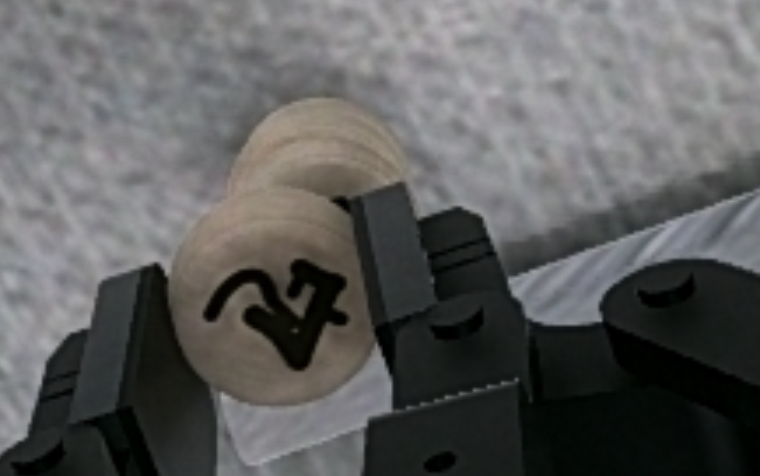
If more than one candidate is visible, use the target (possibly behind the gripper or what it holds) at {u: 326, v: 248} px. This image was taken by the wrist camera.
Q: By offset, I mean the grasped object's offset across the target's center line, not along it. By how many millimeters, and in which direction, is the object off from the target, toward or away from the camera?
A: 2.7 mm toward the camera
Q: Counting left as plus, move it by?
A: -6.4 mm
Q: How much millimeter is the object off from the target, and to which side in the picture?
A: 6.4 mm to the left
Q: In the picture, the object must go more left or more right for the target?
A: More right
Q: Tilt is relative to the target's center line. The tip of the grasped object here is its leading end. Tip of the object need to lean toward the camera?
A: No
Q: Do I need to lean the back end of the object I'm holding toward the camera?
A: Yes.
